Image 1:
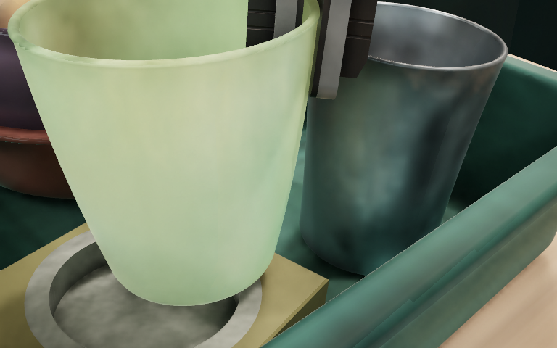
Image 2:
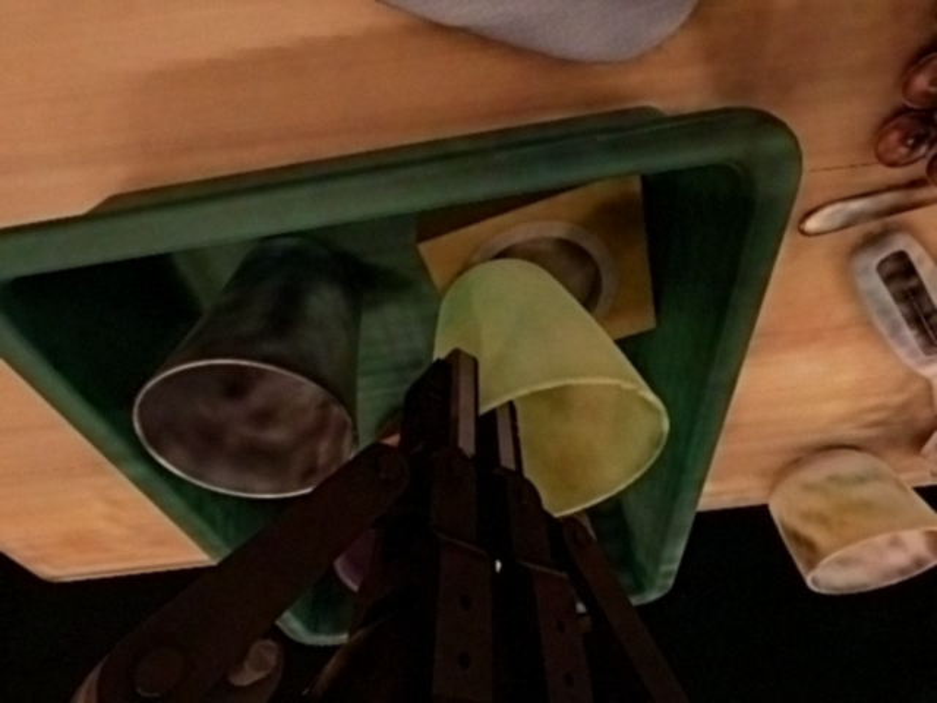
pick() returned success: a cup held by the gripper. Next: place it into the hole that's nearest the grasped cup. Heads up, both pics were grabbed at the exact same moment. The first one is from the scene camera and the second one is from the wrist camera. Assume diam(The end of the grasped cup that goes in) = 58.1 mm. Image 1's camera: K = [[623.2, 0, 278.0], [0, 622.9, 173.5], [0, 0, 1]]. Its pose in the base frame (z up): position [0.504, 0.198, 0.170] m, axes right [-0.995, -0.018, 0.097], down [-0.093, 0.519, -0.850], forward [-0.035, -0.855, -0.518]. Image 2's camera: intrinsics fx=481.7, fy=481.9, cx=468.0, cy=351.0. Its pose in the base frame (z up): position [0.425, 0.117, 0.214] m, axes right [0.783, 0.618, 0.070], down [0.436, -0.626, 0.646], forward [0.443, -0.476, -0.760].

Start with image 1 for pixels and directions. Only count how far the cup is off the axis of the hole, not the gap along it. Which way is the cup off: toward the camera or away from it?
Away from the camera, 10.9 mm.

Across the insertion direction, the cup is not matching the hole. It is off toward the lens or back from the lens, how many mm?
Back from the lens, 10.9 mm.

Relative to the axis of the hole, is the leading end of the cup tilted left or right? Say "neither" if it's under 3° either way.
right

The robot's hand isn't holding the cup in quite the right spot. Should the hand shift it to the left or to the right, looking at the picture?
It should shift it to the left.

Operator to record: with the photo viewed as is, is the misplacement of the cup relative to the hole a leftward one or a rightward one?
Rightward

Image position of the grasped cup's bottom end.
[194, 252]

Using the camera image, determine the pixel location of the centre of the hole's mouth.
[147, 286]

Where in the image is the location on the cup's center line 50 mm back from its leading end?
[179, 116]

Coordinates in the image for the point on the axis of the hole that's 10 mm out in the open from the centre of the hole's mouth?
[147, 261]

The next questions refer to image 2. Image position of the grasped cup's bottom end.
[498, 307]

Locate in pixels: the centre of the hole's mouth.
[537, 295]

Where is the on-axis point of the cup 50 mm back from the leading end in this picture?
[526, 389]

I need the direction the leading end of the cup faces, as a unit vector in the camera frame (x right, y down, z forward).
[-0.16, -0.68, 0.71]

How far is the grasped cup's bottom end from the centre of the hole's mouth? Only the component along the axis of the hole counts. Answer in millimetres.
4.7 mm

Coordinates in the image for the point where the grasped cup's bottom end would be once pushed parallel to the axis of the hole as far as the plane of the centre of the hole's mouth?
[497, 301]

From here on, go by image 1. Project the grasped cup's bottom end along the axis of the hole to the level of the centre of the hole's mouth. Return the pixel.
[193, 263]
